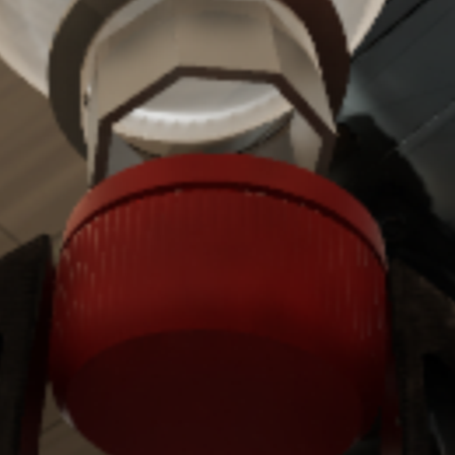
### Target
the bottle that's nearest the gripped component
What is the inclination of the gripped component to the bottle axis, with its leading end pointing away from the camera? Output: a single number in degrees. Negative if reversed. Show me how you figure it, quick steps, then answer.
If it were straight, the gripped component would be seen about 41° from end-on
It's seen about 53° from end-on
Its back end leans 53 - 41 = 12° further from the camera, so its leading end points nearer to the camera
So: -12

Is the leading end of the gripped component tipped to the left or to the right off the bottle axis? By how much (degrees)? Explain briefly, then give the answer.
Leading end at (223, 257)
10 mm back along its center line: (218, 345)
If it were straight, that would be at (234, 330)
The difference has a component of 18.0 px to the left
At about 11.05 px/mm, that's 18.0 / 11.05 = 1.6 mm
Its back end leans asin(1.6 / 10) = 9° that way, so its leading end points to the right
So: 9 degrees right

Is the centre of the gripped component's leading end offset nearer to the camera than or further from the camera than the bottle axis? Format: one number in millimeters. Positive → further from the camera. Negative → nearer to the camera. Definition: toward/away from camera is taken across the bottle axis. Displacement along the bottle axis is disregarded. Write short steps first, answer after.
Leading end at (223, 257), bottle at (212, 166)
Gap along the axis ≈ 11.8 mm
Pushed straight on, it lands at (213, 181)
Its miss has a component of 14.9 px further from the camera
Scale that way ≈ 7.79 px/mm
Offset = 14.9 / 7.79 = 1.9 mm
So: +1.9

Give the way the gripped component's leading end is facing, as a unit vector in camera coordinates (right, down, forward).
[0.06, -0.77, 0.63]

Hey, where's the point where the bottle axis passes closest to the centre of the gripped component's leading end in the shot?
(222, 242)
